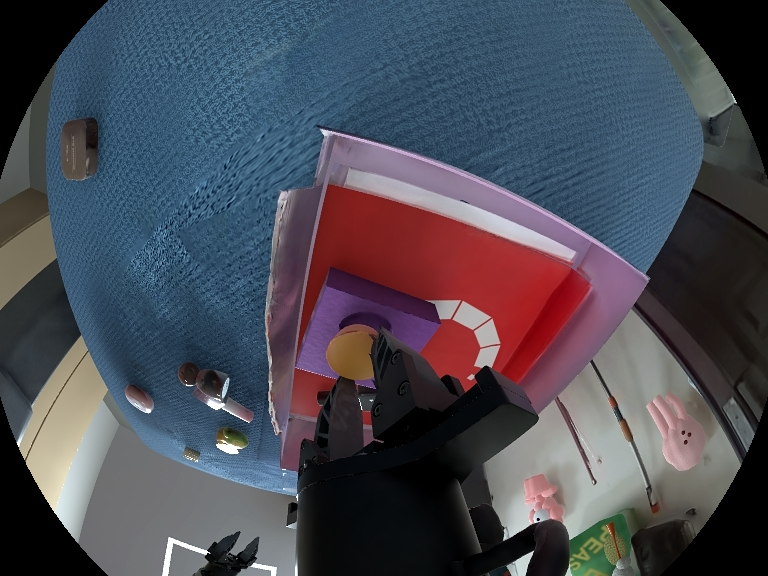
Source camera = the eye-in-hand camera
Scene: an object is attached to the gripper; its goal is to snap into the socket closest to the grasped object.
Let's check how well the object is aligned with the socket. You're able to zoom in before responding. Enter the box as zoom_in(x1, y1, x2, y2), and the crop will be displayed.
zoom_in(320, 280, 440, 400)
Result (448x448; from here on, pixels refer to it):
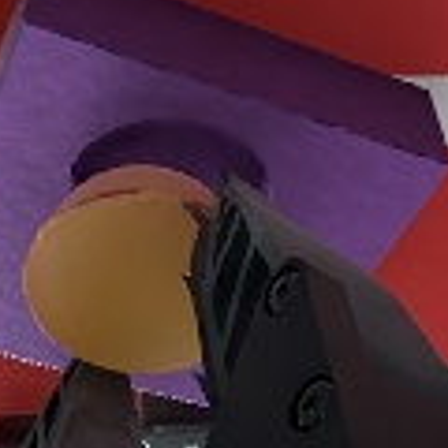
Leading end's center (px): (144, 233)
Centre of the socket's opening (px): (168, 198)
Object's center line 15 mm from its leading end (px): (141, 284)
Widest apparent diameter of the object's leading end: 170 px
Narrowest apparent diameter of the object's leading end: 137 px
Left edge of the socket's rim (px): (65, 196)
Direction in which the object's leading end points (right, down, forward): [-0.04, -0.41, 0.91]
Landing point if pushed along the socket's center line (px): (145, 198)
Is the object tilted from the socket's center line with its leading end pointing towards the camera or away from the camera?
Away
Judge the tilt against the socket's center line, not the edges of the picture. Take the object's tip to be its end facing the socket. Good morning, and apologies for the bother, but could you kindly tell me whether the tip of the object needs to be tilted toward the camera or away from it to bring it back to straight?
Toward
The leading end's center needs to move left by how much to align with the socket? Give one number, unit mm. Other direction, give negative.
-4.4
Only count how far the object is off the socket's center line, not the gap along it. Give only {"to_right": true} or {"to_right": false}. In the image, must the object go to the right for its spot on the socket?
{"to_right": true}
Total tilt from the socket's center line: 9 degrees
